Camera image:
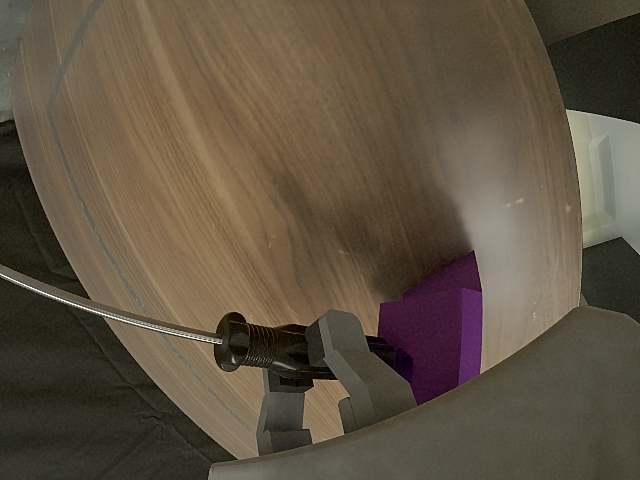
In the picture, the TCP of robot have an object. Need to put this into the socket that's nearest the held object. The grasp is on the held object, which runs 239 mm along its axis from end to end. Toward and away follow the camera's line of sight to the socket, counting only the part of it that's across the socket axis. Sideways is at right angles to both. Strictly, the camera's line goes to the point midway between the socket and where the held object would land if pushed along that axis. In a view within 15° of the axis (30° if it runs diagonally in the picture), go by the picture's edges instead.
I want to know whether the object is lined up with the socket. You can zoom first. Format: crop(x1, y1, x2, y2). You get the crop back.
crop(190, 210, 430, 450)
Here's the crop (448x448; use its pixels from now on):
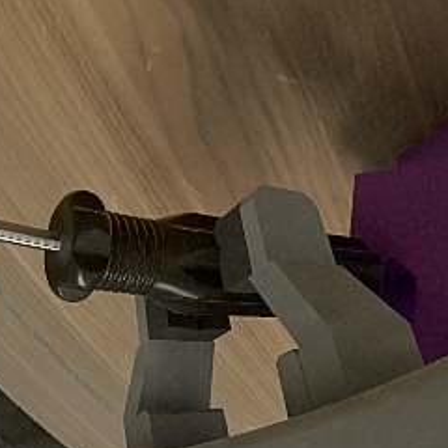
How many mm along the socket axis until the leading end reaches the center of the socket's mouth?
2.7 mm
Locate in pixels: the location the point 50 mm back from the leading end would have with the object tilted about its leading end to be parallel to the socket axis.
(195, 263)
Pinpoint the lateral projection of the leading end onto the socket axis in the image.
(381, 299)
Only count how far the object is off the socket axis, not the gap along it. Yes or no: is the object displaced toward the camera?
No
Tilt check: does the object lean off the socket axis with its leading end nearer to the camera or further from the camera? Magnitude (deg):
Further, 13°
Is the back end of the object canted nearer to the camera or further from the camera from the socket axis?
Nearer
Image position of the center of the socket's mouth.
(388, 299)
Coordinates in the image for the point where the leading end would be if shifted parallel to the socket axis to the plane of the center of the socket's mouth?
(367, 277)
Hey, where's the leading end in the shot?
(360, 277)
